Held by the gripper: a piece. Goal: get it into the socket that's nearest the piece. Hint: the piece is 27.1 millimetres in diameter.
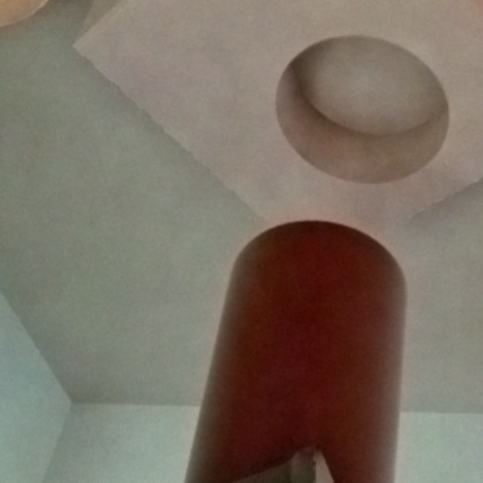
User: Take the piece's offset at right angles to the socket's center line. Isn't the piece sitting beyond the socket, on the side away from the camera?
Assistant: Yes

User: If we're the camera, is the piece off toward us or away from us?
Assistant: away from us

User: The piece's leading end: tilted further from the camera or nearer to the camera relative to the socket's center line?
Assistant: Further

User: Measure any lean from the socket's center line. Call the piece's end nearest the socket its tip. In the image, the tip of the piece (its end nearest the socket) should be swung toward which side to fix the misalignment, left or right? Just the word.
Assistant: right

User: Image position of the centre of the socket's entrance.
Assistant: [361, 114]

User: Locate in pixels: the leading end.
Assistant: [318, 289]

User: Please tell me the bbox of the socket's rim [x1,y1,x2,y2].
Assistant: [275, 35, 448, 183]

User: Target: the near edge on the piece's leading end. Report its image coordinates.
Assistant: [335, 220]

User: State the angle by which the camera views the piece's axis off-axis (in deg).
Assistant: 43 degrees

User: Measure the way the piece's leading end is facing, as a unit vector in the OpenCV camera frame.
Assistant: [0.11, -0.80, 0.59]

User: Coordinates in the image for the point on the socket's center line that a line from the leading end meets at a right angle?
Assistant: [326, 258]

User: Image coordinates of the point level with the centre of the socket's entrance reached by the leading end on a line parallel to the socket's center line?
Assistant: [353, 148]
